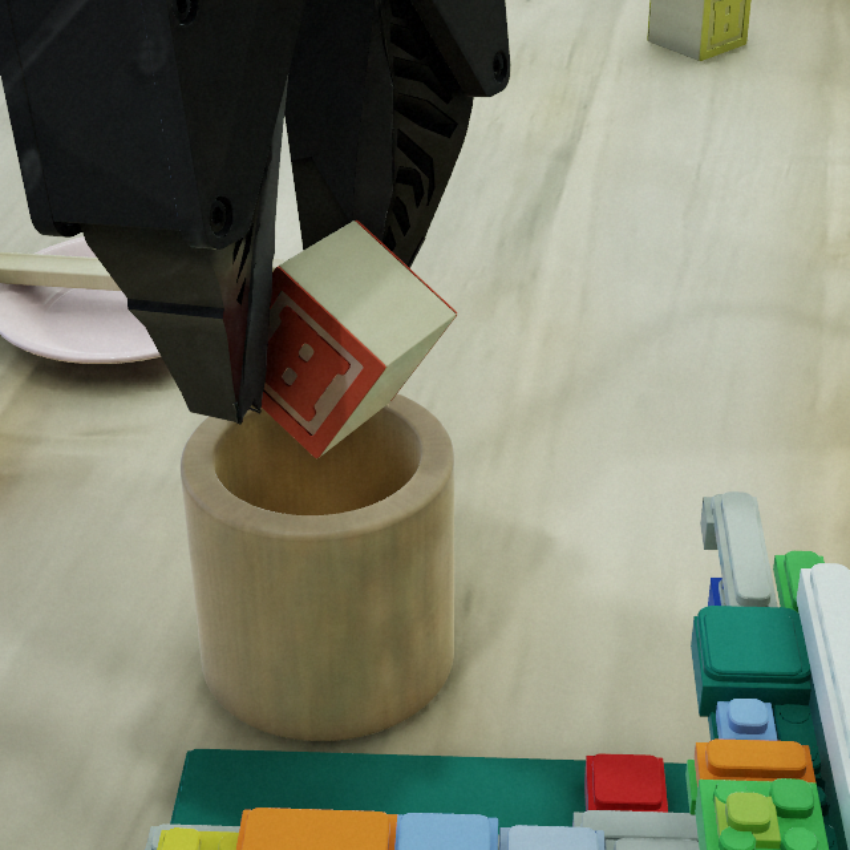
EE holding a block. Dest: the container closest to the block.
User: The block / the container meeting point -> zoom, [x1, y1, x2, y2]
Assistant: [70, 130, 500, 560]
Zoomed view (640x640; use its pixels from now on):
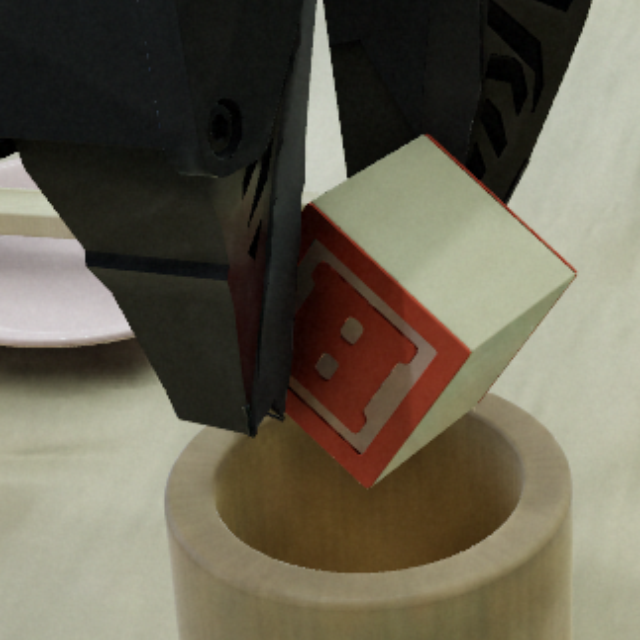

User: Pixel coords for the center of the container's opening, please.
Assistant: (368, 477)

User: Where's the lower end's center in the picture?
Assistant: (349, 375)

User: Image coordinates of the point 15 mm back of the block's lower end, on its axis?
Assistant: (399, 306)

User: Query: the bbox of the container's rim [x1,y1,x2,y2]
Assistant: [213, 393, 523, 571]

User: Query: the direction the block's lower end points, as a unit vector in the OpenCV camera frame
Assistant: [-0.49, 0.62, 0.61]

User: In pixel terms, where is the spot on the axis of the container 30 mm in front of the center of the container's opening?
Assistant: (358, 297)

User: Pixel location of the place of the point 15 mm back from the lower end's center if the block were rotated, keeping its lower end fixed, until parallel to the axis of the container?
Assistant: (344, 283)

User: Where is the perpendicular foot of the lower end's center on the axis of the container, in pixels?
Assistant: (363, 379)

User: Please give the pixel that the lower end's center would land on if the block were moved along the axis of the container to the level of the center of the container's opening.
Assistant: (355, 473)

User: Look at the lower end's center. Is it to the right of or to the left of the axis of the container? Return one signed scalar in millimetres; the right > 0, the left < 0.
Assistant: -1.9

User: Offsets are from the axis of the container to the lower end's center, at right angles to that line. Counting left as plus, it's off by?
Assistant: 1.9 mm

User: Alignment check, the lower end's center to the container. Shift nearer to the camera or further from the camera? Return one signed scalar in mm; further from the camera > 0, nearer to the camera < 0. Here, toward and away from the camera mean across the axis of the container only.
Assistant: -1.2

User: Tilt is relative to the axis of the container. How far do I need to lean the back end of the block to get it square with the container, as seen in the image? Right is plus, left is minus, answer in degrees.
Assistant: -29°

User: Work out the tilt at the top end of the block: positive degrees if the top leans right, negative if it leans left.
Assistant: +29°

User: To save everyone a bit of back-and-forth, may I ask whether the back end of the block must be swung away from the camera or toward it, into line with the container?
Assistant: Away

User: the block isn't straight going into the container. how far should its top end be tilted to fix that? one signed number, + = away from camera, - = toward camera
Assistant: +14°

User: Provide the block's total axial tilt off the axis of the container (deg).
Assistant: 32
